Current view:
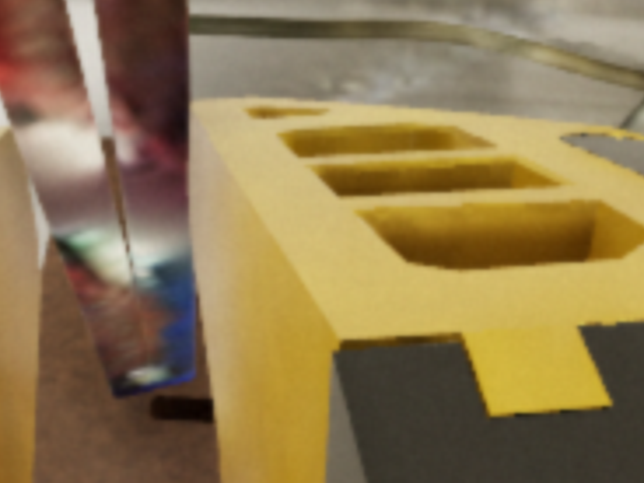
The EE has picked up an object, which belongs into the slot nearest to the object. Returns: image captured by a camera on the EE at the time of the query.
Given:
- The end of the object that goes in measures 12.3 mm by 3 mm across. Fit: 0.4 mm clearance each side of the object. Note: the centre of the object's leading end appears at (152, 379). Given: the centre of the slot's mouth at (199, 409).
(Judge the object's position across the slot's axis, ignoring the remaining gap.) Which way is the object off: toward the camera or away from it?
Away from the camera, 2.1 mm.

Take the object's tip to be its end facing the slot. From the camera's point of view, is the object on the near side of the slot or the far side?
The far side.

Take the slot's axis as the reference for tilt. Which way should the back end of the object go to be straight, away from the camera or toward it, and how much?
Away from the camera, 19 degrees.

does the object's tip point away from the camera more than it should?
yes

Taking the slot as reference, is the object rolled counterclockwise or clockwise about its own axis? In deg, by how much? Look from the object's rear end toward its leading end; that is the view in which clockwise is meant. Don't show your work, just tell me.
19° counterclockwise

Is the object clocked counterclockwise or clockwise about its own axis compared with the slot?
Counterclockwise

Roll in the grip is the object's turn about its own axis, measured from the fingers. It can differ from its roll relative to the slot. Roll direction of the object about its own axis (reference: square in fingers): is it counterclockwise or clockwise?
Counterclockwise
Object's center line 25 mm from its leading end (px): (139, 310)
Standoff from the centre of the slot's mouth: 4.7 mm
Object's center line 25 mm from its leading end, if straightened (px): (136, 245)
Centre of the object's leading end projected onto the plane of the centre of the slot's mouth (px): (155, 400)
